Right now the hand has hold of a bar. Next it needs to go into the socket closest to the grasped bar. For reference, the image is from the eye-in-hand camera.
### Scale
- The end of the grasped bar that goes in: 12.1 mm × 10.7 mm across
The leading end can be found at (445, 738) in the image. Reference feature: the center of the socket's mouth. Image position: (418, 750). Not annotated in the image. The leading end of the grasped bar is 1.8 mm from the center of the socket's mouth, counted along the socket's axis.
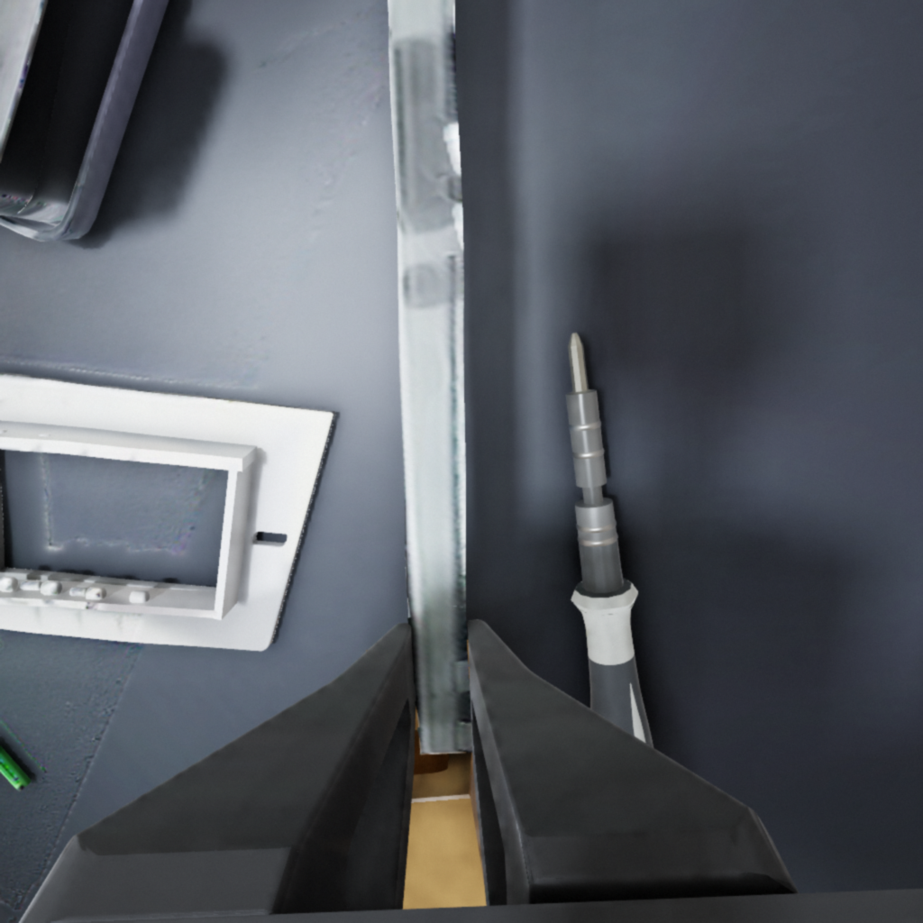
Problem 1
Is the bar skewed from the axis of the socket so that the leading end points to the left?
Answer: Yes
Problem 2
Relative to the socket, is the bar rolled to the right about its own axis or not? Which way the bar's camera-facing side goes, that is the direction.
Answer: Yes
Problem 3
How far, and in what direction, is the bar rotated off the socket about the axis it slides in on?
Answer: 5.6 degrees counterclockwise
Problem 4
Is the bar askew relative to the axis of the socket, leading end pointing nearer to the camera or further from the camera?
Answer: Nearer
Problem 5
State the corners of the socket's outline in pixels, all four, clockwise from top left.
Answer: (393, 731), (452, 726), (447, 772), (381, 777)
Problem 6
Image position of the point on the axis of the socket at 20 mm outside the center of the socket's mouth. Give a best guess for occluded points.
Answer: (402, 660)
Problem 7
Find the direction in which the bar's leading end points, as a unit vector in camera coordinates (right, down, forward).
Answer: [0.03, 0.99, 0.15]
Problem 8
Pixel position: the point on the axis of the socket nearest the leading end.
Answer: (417, 742)
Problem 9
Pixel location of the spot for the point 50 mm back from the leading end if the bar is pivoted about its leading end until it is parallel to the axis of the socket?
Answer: (406, 498)
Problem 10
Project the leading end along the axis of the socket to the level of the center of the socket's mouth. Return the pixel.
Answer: (447, 746)
